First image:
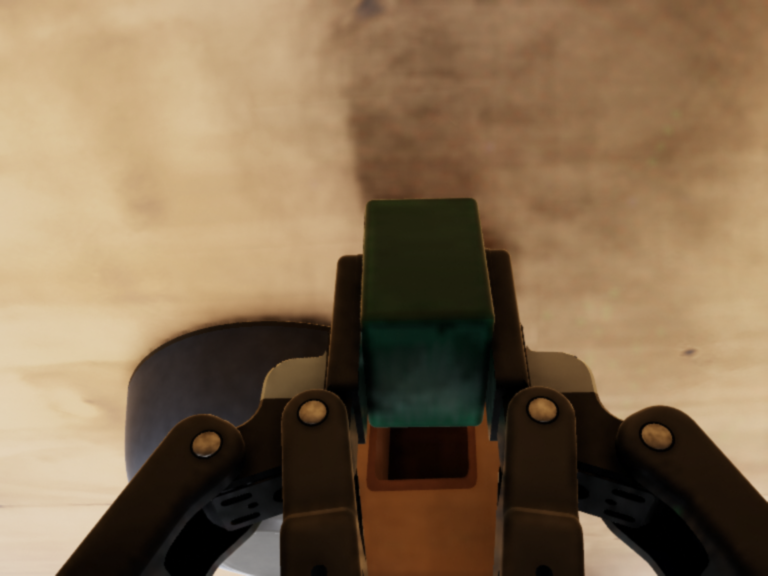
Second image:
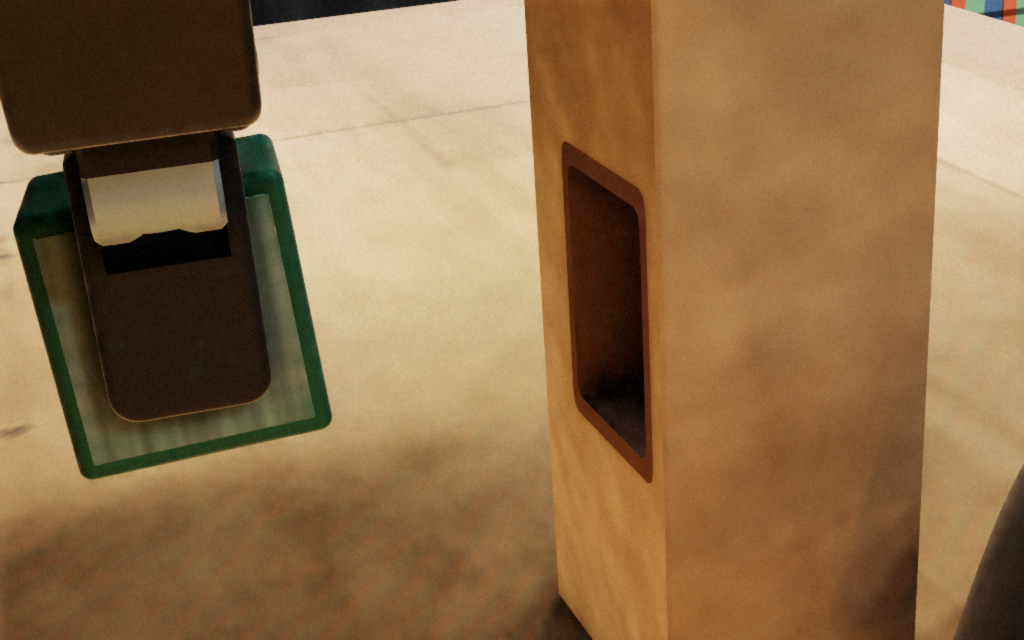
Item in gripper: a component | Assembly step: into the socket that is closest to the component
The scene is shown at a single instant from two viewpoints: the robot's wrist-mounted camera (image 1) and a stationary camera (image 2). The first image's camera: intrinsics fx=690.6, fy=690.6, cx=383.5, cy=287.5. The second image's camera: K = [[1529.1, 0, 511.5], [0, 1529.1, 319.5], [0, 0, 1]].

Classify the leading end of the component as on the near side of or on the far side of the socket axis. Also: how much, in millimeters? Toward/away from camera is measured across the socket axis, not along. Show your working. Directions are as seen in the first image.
The first image: leading end at [422, 362], socket at [421, 417]
The second image: leading end at [302, 276], socket at [606, 309]
Let g be the gap along the axis, d the offset away from the first image's camera, and s the offset to the right in the first image
s ≈ 3.6 mm
In the first image it looks 12.7 mm out along the axis: 0.53 g + 0.85 d - 0.01 s = 12.7
In the second image it looks 42.5 mm out along the axis: 0.94 g + 0.08 d + 0.34 s = 42.5
Solving: g = 45.0 mm, d = -13.1 mm
So: 13.1 mm to the near side
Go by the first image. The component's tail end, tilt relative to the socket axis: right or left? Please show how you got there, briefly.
Leading end at [422, 362]
30 mm back along its center line: [424, 272]
If it were straight, that would be at [405, 280]
The difference has a component of 20.4 px right
At about 4.7 px/mm, that's 20.4 / 4.7 = 4.3 mm
Its tail end leans asin(4.3 / 30) = 8° that way, so its leading end points left
So: right
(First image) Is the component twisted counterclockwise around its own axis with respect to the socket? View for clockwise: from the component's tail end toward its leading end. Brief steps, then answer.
Across its leading end, its midline runs from [370, 363] to [475, 361]
Matched to the socket, that would run from [370, 361] to [475, 363]
So it's rolled about 3° counterclockwise
So: yes
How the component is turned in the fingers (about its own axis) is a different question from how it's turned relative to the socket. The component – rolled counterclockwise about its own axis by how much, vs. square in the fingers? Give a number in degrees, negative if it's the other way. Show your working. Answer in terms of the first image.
Across its leading end, its midline runs from [370, 363] to [475, 361]
Square in the fingers, that would run from [370, 362] to [475, 362]
So it's rolled about 1° counterclockwise
So: 1
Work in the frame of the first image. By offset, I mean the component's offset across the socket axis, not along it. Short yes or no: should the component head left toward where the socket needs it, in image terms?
Yes
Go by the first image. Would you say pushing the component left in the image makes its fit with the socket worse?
No
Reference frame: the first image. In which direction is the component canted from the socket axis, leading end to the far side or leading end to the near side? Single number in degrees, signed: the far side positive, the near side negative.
-3
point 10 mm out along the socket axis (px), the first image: [417, 399]
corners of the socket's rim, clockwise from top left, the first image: [381, 365], [464, 360], [469, 477], [374, 480]
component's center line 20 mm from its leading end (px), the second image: [165, 304]
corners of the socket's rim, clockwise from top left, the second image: [566, 161], [638, 210], [646, 463], [578, 393]
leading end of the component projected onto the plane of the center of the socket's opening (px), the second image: [587, 225]
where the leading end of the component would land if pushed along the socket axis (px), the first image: [442, 452]
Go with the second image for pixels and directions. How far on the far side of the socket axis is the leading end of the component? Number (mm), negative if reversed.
1.1
